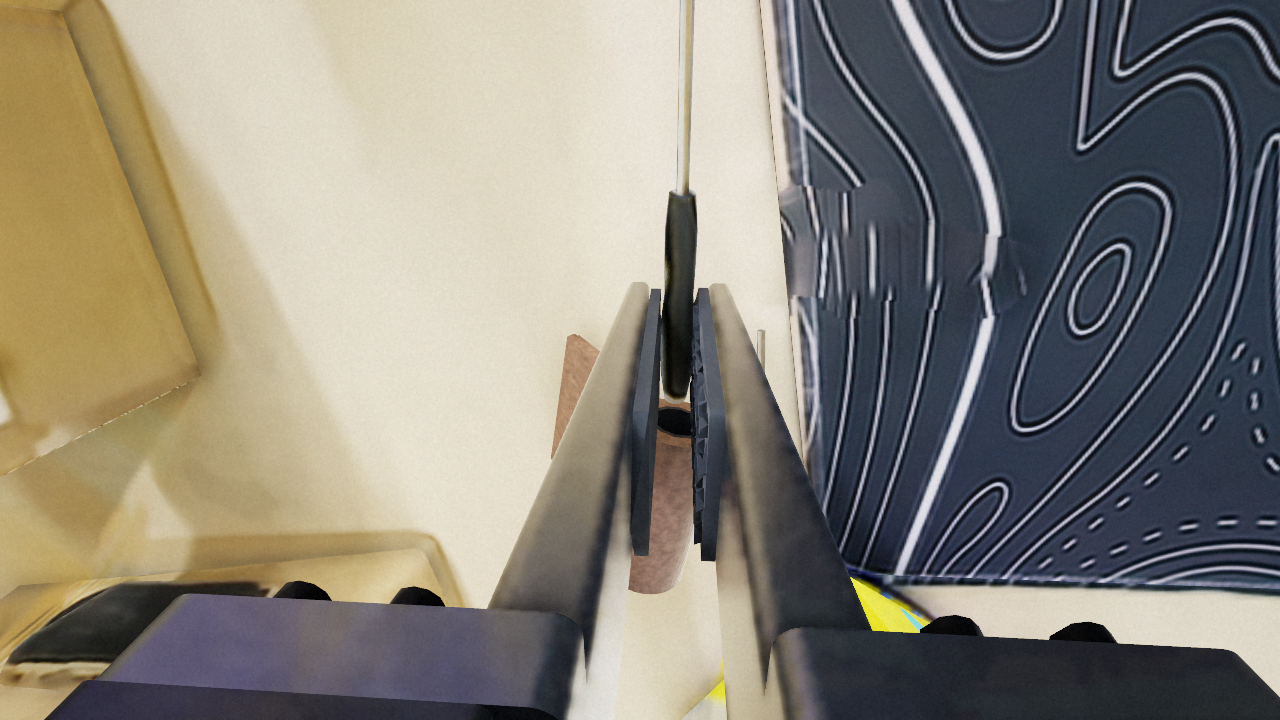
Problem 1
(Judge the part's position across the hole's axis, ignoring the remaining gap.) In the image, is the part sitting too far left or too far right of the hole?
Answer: Left

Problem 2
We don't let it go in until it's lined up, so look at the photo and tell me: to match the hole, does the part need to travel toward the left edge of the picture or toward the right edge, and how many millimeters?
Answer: Toward the right edge, 2 mm

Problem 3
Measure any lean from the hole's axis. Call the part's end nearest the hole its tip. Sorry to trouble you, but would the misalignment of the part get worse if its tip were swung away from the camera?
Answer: Yes

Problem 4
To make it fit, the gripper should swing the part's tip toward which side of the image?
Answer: Left
